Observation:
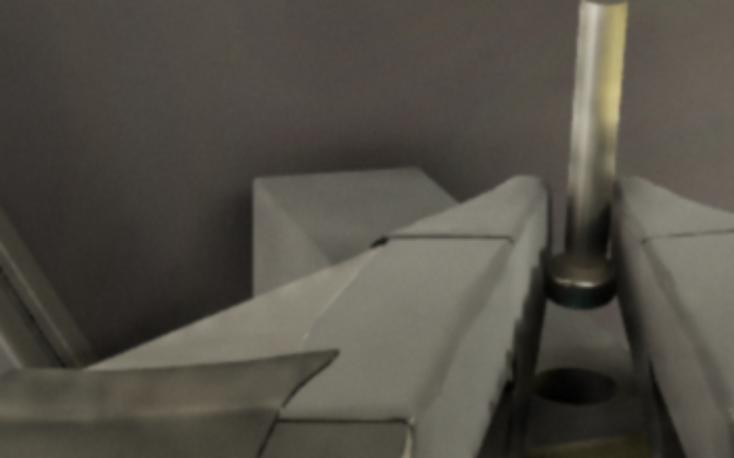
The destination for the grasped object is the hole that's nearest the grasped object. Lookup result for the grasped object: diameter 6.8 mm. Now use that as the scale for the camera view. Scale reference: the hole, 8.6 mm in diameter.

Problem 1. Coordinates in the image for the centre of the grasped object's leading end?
[579, 294]

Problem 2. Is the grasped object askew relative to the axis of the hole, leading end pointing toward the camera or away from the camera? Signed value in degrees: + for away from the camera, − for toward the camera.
7

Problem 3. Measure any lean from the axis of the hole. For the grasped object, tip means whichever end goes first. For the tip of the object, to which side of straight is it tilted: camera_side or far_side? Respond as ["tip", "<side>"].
["tip", "far_side"]

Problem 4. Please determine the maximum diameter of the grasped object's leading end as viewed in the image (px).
73 px

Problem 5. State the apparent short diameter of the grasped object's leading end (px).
35 px

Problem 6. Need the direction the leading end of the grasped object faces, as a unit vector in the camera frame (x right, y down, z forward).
[-0.08, 0.87, 0.48]

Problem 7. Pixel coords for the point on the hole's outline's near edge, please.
[572, 404]

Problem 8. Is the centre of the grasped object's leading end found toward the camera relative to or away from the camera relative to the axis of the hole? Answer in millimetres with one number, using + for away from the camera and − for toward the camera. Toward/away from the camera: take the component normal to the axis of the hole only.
-2.7

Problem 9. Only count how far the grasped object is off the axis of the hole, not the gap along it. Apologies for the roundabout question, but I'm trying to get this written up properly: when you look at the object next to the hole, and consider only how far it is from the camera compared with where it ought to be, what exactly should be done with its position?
Move it farther from the camera

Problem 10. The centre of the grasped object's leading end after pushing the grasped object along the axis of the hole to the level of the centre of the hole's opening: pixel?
[571, 397]

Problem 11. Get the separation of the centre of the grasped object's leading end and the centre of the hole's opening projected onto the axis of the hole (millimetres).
10.5 mm

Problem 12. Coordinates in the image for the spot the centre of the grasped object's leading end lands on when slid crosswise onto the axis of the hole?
[581, 284]

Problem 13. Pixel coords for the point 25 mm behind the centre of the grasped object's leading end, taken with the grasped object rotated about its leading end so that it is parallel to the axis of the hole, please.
[598, 28]

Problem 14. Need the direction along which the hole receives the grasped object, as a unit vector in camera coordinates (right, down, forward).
[-0.08, 0.93, 0.37]

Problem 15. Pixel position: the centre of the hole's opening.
[574, 385]

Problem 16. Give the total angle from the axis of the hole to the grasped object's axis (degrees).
7°
